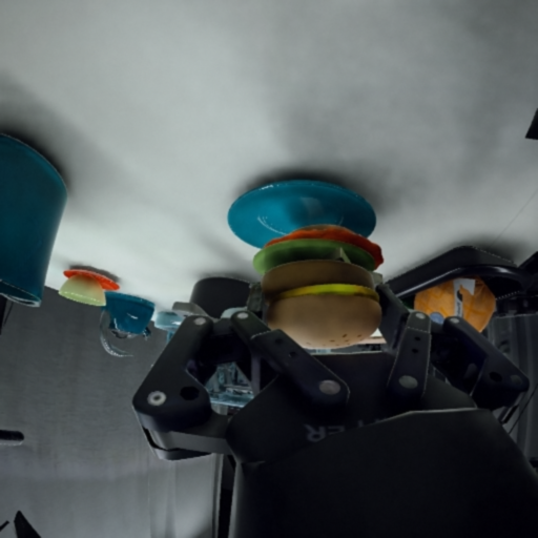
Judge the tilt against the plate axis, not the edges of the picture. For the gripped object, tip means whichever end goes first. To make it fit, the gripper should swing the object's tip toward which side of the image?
Right

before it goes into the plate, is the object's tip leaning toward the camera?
no

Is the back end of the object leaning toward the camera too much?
Yes

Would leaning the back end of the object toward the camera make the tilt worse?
Yes

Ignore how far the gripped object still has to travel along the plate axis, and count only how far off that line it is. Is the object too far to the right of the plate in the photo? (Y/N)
Y

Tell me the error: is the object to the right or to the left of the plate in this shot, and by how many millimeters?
To the right, 13.0 millimeters

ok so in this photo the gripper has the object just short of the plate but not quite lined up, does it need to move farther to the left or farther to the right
farther to the left
